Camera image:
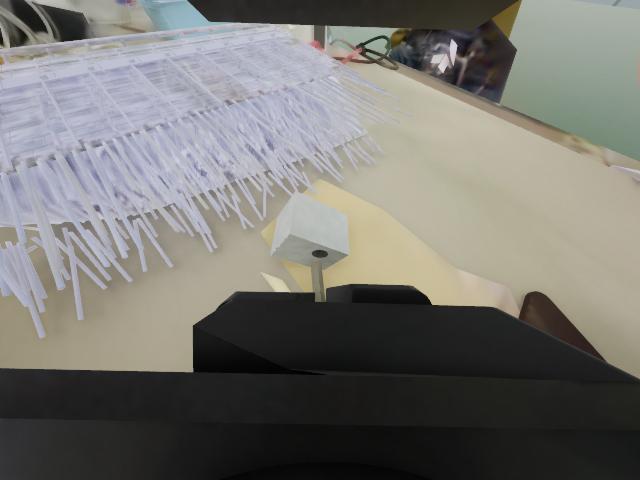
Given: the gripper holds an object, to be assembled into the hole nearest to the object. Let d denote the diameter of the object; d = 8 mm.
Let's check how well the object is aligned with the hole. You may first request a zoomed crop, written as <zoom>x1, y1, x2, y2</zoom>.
<zoom>270, 210, 370, 310</zoom>
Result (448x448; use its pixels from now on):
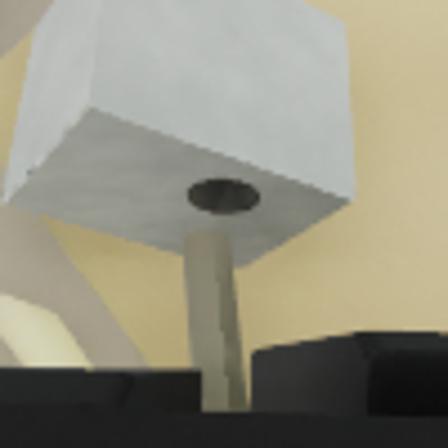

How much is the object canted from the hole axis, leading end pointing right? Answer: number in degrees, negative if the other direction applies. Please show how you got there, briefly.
Leading end at (205, 239)
20 mm back along its center line: (216, 359)
If it were straight, that would be at (200, 359)
The difference has a component of 16.3 px right
At about 6.63 px/mm, that's 16.3 / 6.63 = 2.5 mm
Its back end leans asin(2.5 / 20) = 7° that way, so its leading end points left
Final answer: -7

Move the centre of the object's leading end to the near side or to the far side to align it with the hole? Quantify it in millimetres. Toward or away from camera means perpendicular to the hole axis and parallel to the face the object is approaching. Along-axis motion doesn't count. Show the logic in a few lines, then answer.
Leading end at (205, 239), hole at (223, 196)
Gap along the axis ≈ 6.3 mm
Pushed straight in, it lands at (207, 205)
Its miss has a component of 9.0 px to the far side
Scale that way ≈ 2.88 px/mm
Offset = 9.0 / 2.88 = 3.1 mm
Final answer: Near side, 3.1 mm

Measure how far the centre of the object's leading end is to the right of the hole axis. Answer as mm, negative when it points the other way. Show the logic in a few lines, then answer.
Leading end at (205, 239), hole at (223, 196)
Gap along the axis ≈ 6.3 mm
Pushed straight in, it lands at (207, 205)
Its miss has a component of 15.6 px left
Scale that way ≈ 6.02 px/mm
Offset = 15.6 / 6.02 = 2.6 mm
Final answer: -2.6
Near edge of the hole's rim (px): (224, 180)
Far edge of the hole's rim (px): (222, 211)
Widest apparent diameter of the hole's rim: 64 px
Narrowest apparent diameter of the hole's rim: 31 px
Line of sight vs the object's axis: 65°
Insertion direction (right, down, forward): [0.03, -0.84, 0.54]
